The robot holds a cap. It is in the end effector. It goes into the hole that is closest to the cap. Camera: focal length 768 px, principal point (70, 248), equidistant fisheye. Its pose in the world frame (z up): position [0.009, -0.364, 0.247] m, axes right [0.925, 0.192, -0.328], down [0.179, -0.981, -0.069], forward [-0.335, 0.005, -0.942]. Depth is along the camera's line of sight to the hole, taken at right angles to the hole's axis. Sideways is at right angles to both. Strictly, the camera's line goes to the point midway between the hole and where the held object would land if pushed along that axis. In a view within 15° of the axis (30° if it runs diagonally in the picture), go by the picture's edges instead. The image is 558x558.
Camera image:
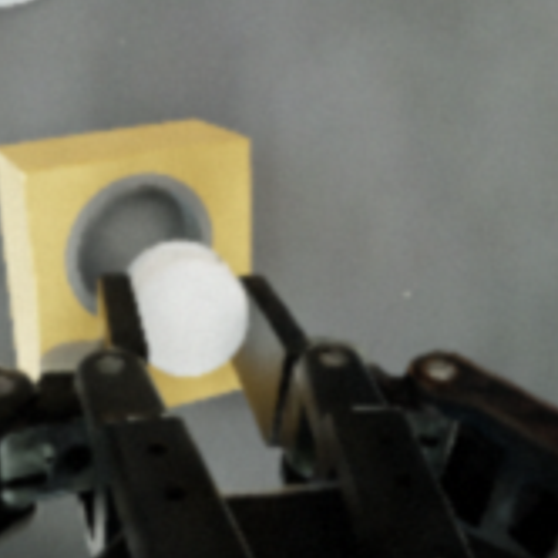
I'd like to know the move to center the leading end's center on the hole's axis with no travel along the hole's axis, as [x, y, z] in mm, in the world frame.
[-2.7, 5.7, 4.3]
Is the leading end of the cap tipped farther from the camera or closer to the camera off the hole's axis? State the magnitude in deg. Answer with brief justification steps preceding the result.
Leading end at (177, 299)
10 mm back along its center line: (185, 311)
If it were straight, that would be at (196, 316)
The difference has a component of 10.4 px closer to the camera
At about 3.78 px/mm, that's 10.4 / 3.78 = 2.8 mm
Its back end leans asin(2.8 / 10) = 16° that way, so its leading end points farther from the camera
Answer: farther, 16 deg
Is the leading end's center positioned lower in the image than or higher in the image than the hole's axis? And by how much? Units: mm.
lower, 3.3 mm
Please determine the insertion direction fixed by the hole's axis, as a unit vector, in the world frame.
[-0.64, 0.25, -0.73]
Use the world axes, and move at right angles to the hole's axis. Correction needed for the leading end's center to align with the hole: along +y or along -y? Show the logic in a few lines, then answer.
Move down in the image ≈ -3.3 mm, along [-0.47, -0.88, 0.11]
Move farther from the camera ≈ -6.9 mm, along [0.61, -0.41, -0.68]
y: -3.3 × -0.88 + -6.9 × -0.41 = 5.7 mm
Answer: +y
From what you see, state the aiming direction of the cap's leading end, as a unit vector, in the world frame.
[-0.41, 0.19, -0.89]
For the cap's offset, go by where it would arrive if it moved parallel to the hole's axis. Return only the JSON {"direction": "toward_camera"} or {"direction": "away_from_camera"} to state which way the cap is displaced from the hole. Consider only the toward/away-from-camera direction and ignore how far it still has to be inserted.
{"direction": "away_from_camera"}
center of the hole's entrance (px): (141, 251)
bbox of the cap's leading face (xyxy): [117, 240, 235, 356]
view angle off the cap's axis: 19 deg
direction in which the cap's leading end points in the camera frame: [-0.05, -0.20, 0.98]
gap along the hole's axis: 14.4 mm
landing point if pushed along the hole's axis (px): (152, 278)
